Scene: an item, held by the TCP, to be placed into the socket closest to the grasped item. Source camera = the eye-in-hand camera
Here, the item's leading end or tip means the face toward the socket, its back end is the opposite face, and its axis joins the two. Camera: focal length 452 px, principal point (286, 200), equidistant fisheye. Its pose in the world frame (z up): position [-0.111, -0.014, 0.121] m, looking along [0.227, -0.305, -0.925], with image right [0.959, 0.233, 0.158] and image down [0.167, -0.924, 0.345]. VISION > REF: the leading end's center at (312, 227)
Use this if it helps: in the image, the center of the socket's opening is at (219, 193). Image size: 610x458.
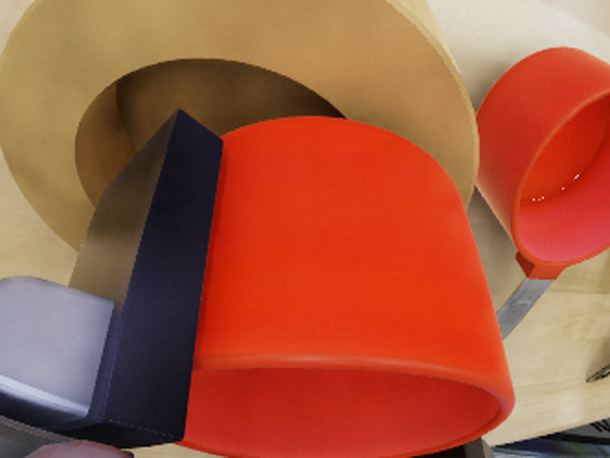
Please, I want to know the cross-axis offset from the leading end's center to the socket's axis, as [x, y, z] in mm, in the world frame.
[-16.6, 0.7, -1.6]

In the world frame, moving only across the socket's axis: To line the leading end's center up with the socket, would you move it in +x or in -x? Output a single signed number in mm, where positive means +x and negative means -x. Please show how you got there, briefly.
Move right ≈ -16.5 mm, along [0.98, 0.09, 0.17]
Move away from the camera ≈ -2.5 mm, along [0.16, -0.87, -0.48]
x: -16.5 × 0.98 + -2.5 × 0.16 = -16.6 mm
Answer: -16.6

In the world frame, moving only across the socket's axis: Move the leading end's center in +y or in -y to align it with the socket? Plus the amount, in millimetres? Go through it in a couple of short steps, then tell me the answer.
Move right ≈ -16.5 mm, along [0.98, 0.09, 0.17]
Move away from the camera ≈ -2.5 mm, along [0.16, -0.87, -0.48]
y: -16.5 × 0.09 + -2.5 × -0.87 = 0.7 mm
Answer: +y, 0.7 mm

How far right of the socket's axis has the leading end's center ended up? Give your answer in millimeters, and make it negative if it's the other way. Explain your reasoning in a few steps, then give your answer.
Leading end at (312, 227), socket at (219, 193)
Gap along the axis ≈ 2.3 mm
Pushed straight in, it lands at (312, 217)
Its miss has a component of 96.2 px right
Scale that way ≈ 5.82 px/mm
Offset = 96.2 / 5.82 = 16.5 mm
Answer: 16.5

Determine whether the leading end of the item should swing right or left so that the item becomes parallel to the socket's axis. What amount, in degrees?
right, 1°

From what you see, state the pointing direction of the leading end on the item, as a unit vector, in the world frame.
[0.08, 0.49, -0.87]

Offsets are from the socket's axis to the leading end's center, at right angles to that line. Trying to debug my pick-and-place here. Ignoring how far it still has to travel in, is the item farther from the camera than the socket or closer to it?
Farther

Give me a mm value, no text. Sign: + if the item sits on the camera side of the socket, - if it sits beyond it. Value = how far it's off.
-2.5

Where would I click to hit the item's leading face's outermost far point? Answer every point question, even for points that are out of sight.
(292, 298)

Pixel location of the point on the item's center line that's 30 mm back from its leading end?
(307, 398)

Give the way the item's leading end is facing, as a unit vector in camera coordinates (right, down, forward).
[0.05, -0.74, 0.67]

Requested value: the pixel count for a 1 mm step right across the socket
5.8

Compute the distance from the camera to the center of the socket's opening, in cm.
7.7 cm
